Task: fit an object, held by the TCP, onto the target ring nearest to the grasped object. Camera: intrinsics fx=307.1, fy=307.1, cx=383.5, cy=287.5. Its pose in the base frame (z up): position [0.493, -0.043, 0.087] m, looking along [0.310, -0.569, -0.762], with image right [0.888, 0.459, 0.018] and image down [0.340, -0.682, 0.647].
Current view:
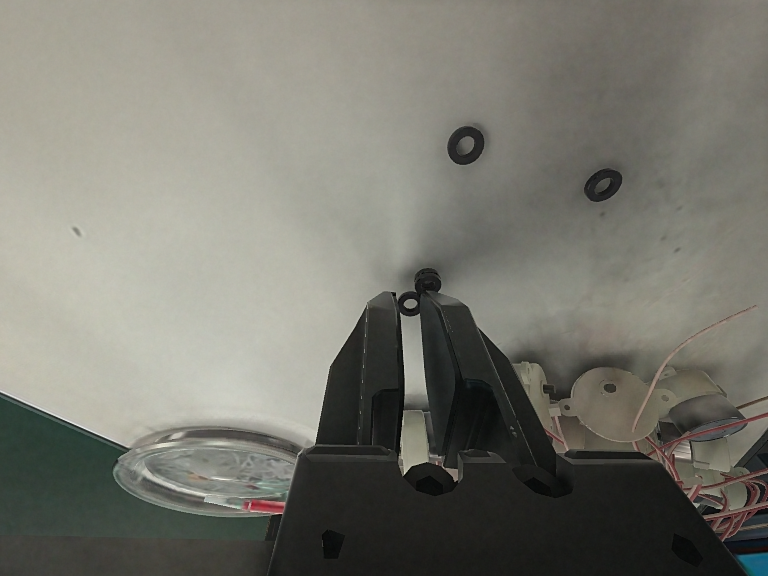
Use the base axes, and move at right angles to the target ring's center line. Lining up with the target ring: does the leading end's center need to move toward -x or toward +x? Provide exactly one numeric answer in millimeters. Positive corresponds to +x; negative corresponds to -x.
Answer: 3.0

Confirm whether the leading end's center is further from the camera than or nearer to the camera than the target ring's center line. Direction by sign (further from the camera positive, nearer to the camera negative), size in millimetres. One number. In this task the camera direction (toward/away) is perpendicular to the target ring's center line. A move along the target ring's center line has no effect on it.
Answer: 4.1

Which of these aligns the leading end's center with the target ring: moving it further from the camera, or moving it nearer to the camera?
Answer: nearer

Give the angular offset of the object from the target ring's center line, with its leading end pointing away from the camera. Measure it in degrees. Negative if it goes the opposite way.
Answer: 14

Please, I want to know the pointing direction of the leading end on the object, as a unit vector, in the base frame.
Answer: [0.13, -0.20, -0.97]

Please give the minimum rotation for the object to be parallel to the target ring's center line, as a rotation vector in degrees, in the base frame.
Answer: [12, 8, 0]
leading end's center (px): [410, 302]
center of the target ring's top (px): [428, 286]
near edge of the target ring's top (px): [426, 276]
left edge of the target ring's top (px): [414, 288]
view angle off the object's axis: 30°
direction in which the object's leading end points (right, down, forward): [0.01, -0.45, 0.89]
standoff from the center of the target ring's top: 2.3 mm
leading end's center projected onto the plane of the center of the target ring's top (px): [409, 298]
